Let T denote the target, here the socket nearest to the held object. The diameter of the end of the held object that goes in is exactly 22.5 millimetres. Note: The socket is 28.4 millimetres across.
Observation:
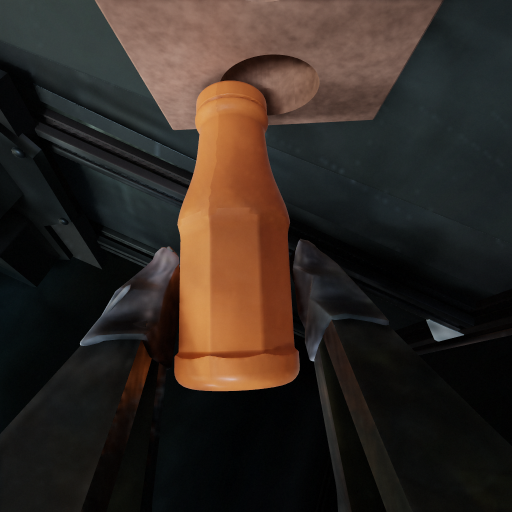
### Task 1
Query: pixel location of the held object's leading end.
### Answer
[231, 104]
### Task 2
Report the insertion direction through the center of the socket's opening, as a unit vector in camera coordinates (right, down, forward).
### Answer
[-0.03, -0.99, 0.11]
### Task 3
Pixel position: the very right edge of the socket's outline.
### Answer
[318, 88]
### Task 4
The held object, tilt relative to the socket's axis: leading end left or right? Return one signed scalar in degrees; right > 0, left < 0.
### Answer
0
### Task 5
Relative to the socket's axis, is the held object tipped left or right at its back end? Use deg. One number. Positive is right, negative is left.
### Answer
0
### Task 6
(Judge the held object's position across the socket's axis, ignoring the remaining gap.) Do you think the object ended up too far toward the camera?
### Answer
No
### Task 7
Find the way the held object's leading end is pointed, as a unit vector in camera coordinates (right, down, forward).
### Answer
[-0.04, -0.97, 0.24]
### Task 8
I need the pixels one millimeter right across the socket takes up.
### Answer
3.5
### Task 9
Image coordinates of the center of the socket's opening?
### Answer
[268, 89]
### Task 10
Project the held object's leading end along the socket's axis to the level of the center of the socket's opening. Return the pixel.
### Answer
[231, 93]
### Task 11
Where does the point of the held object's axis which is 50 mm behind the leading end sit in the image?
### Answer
[235, 275]
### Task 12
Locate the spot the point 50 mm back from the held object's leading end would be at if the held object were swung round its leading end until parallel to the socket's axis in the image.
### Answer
[235, 277]
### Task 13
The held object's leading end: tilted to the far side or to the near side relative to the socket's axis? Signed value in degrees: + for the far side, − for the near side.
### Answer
7
